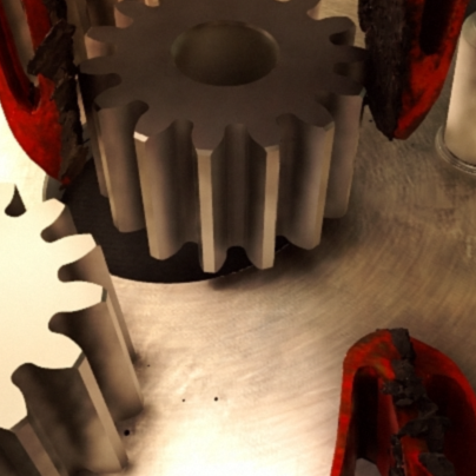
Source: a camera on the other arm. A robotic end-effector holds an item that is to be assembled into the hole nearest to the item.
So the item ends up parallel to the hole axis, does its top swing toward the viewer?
No
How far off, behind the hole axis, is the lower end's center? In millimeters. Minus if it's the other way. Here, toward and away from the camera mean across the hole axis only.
-7
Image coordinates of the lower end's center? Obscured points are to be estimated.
(227, 175)
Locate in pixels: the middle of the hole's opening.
(186, 171)
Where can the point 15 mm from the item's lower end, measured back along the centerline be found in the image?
(226, 106)
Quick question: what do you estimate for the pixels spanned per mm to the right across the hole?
5.6
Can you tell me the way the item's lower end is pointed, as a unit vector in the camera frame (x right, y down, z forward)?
[-0.03, 0.65, 0.76]
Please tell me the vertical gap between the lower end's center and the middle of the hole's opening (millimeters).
4
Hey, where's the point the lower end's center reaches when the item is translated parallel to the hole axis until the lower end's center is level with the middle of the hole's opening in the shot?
(229, 193)
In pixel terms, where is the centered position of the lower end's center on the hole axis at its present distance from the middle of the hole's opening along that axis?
(182, 153)
